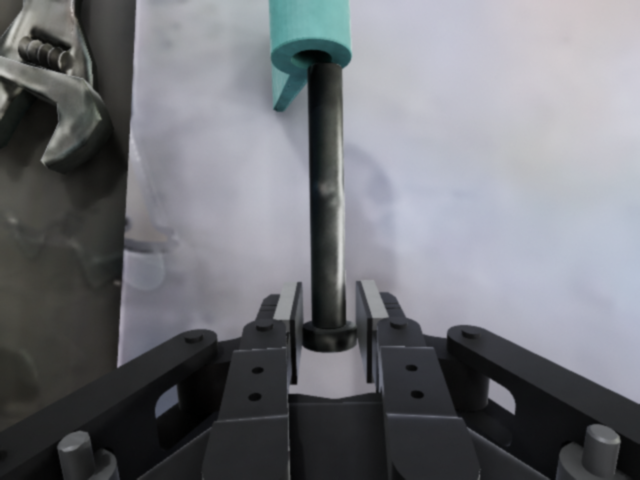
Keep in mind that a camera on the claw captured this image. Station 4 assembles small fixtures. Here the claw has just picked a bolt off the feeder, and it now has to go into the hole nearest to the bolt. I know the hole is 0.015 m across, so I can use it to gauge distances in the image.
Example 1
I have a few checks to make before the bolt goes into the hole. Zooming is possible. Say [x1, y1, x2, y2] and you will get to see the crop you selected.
[250, 0, 460, 210]
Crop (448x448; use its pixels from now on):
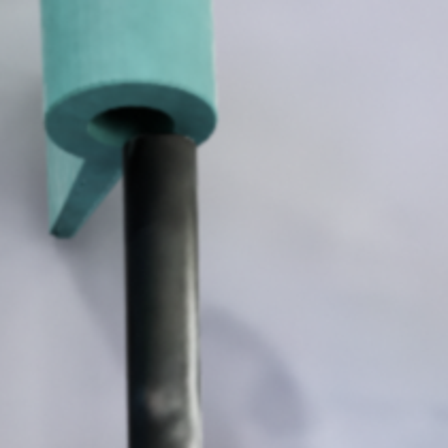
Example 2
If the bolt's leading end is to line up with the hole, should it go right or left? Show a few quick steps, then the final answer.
Leading end at (159, 145), hole at (131, 127)
Gap along the axis ≈ 1.6 mm
Pushed straight in, it lands at (159, 136)
Its miss has a component of 27.6 px right
Scale that way ≈ 5.72 px/mm
Offset = 27.6 / 5.72 = 4.8 mm
So: Left
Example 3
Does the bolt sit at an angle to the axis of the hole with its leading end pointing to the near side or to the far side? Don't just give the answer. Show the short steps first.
If it were straight, the bolt would be seen about 65° from end-on
It's seen about 70° from end-on
Its rear end leans 70 - 65 = 5° to the far side, so its leading end points to the near side
So: Near side
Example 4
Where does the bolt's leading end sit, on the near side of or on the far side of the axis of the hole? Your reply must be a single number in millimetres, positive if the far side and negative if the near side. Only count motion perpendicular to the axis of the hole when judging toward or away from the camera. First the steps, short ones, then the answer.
Leading end at (159, 145), hole at (131, 127)
Gap along the axis ≈ 1.6 mm
Pushed straight in, it lands at (159, 136)
Its miss has a component of 10.4 px to the far side
Scale that way ≈ 2.68 px/mm
Offset = 10.4 / 2.68 = 3.9 mm
So: +3.9
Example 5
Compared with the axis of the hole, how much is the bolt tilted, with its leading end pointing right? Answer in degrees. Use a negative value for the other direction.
+1
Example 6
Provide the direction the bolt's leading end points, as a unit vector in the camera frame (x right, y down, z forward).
[-0.02, -1.00, -0.05]
